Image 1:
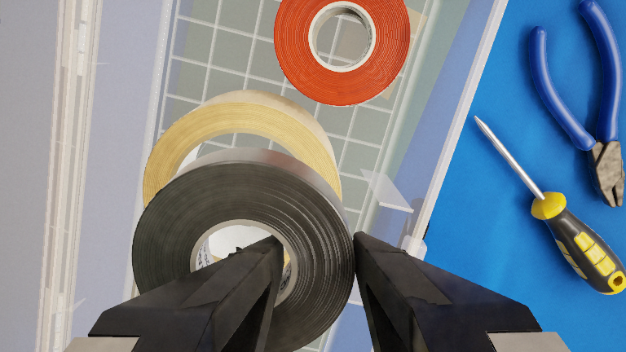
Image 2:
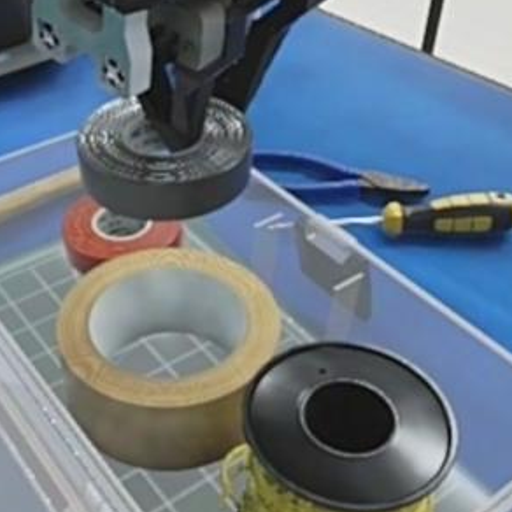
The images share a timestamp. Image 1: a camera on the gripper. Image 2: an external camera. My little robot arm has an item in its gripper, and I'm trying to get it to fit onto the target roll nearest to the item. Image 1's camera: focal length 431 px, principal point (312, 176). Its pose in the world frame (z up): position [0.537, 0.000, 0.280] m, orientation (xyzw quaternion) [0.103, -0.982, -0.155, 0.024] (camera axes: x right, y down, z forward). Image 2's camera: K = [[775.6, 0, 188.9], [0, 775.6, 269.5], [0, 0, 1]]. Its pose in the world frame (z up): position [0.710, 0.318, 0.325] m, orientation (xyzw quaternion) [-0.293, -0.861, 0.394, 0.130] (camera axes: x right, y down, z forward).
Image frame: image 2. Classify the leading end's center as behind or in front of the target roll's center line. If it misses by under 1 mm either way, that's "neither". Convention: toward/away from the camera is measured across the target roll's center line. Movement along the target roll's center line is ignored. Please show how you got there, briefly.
Image 2: leading end at (165, 170), target roll at (168, 318)
Image 1: leading end at (251, 243), target roll at (242, 200)
Let g be the gap along the axis, d the offset away from image 2's camera, and s the offset to the right in image 2
s ≈ 1.3 mm
In image 2 it looks 66.3 mm out along the axis: 0.71 g + 0.7 d = 66.3
In image 1 it looks 14.2 mm out along the axis: 0.39 g - 0.84 d + 0.39 s = 14.2
Solving: g = 75.1 mm, d = 18.6 mm
=> behind

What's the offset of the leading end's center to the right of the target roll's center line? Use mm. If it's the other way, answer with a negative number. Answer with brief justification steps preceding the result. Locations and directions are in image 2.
Leading end at (165, 170), target roll at (168, 318)
Gap along the axis ≈ 74.9 mm
Pushed straight on, it lands at (169, 293)
Its miss has a component of 2.6 px to the right
Scale that way ≈ 1.99 px/mm
Offset = 2.6 / 1.99 = 1.3 mm
=> 1.3
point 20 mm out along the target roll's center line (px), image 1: (237, 214)
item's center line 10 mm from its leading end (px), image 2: (165, 151)
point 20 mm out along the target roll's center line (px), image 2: (167, 288)
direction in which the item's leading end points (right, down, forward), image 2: [0.02, 0.75, 0.66]
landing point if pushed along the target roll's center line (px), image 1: (267, 180)
